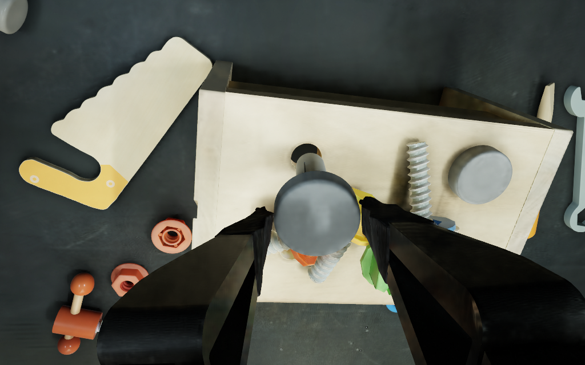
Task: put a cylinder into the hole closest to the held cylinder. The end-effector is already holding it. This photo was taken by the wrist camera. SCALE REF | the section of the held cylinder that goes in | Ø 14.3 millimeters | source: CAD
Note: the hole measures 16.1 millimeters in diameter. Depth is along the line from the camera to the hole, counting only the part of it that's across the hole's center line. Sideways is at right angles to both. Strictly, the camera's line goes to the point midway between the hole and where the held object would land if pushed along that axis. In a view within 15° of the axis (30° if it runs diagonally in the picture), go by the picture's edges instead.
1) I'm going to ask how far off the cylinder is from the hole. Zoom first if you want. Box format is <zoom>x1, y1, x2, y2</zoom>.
<zoom>270, 110, 370, 210</zoom>
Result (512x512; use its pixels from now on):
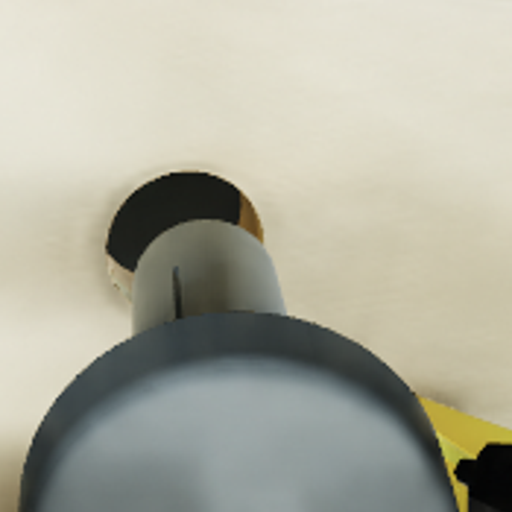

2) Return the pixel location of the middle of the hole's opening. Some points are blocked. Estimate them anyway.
(185, 246)

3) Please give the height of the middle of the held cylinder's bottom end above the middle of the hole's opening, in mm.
11.3 mm

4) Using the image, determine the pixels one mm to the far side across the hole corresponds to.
9.1

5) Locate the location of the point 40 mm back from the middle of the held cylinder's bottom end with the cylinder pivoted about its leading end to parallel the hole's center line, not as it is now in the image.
(292, 472)

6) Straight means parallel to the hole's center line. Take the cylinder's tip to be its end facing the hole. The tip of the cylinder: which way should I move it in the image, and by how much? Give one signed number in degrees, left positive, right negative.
7°

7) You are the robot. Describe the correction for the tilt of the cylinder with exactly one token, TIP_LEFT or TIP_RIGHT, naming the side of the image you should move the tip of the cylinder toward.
TIP_LEFT

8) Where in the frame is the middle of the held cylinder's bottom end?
(205, 286)

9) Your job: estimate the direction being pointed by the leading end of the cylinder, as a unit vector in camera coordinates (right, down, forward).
[-0.01, -0.41, 0.91]

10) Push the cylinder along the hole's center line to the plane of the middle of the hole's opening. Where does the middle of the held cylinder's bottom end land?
(185, 245)

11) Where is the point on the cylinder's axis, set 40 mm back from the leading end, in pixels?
(229, 476)

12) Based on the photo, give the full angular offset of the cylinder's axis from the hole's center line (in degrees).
7 degrees
